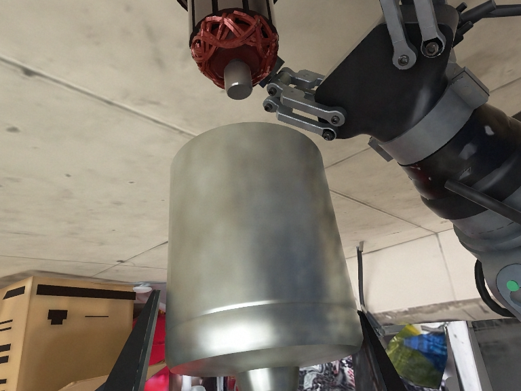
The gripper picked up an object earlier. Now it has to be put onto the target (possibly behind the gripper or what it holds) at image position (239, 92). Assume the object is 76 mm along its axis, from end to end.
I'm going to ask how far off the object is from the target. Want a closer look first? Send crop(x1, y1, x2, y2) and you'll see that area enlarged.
crop(120, 30, 360, 270)
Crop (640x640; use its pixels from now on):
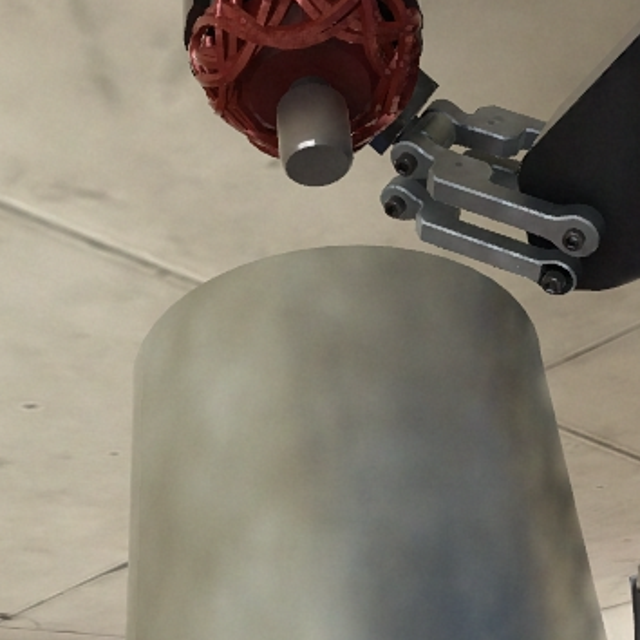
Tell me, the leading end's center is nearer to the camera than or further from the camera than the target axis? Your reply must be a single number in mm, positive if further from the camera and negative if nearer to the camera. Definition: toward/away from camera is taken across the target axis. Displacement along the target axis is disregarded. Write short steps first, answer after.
Leading end at (339, 384), target at (317, 166)
Gap along the axis ≈ 35.7 mm
Pushed straight on, it lands at (319, 186)
Its miss has a component of 20.7 px further from the camera
Scale that way ≈ 4.07 px/mm
Offset = 20.7 / 4.07 = 5.1 mm
Final answer: 5.1
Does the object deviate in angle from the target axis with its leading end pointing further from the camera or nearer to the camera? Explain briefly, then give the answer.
If it were straight, the object would be seen about 64° from end-on
It's seen about 55° from end-on
Its tail end leans 64 - 55 = 9° nearer to the camera, so its leading end points further from the camera
Final answer: further
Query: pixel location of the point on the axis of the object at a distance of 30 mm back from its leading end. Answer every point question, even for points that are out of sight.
(358, 571)
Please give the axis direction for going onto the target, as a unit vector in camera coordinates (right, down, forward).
[-0.10, -0.92, 0.39]
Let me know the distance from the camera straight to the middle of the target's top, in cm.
15.5 cm
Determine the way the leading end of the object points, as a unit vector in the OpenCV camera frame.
[-0.10, -0.85, 0.52]
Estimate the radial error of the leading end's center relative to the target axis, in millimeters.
5.1 mm
